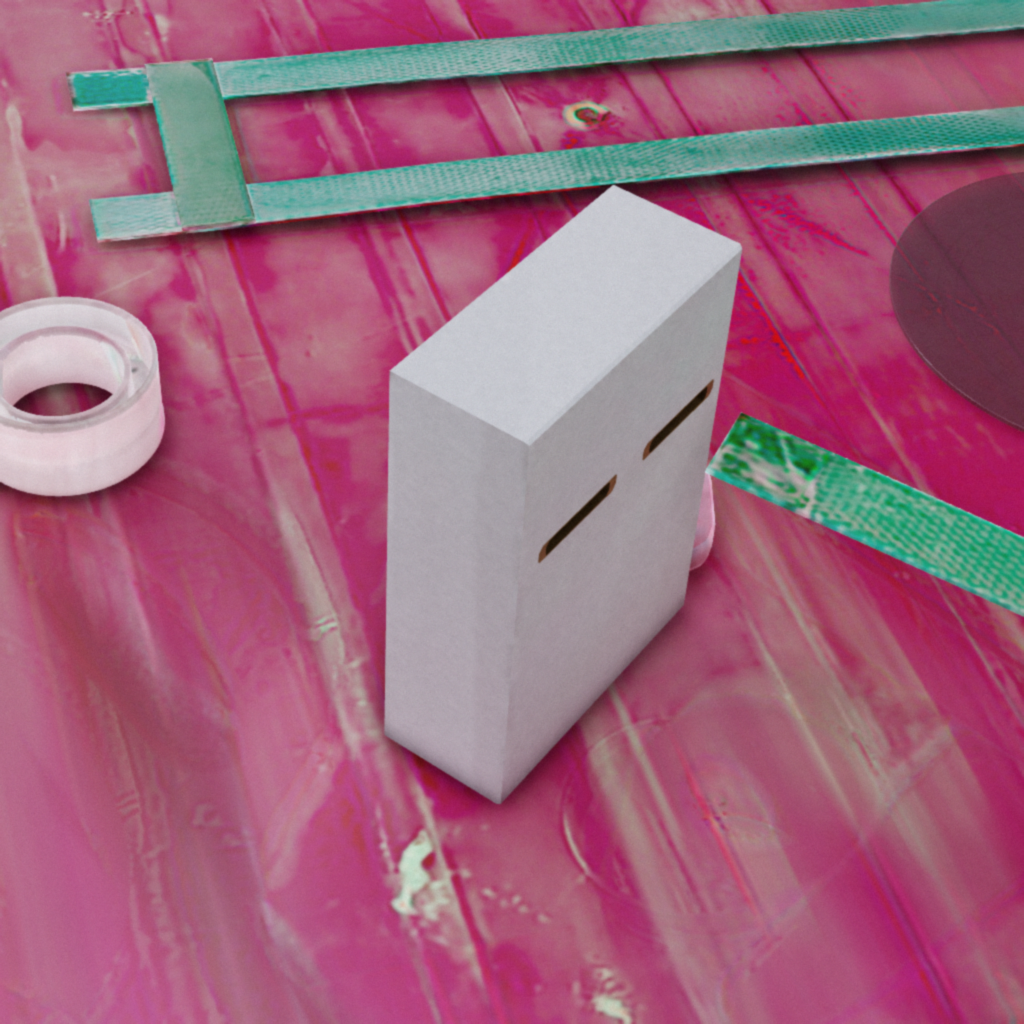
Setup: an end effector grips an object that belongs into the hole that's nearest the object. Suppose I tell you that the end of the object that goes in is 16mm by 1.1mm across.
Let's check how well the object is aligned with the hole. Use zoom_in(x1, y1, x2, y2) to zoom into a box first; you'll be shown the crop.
zoom_in(534, 230, 1024, 720)
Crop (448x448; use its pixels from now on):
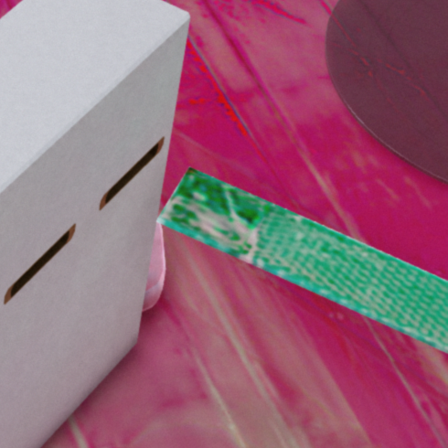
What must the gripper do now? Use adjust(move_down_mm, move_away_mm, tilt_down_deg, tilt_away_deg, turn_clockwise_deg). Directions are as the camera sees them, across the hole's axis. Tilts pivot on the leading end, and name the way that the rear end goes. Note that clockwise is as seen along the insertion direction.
adjust(0.0, 0.0, 1, -12, 1)
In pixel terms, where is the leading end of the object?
(172, 193)
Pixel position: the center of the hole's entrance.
(132, 172)
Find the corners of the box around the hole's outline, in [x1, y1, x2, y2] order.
[104, 141, 158, 204]
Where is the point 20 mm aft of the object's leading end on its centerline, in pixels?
(274, 242)
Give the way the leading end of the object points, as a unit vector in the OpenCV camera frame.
[-0.88, -0.44, 0.18]
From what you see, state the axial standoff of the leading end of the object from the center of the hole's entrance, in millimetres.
9 mm
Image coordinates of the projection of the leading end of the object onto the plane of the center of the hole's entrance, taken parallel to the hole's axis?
(132, 173)
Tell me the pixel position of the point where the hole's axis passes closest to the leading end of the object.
(172, 193)
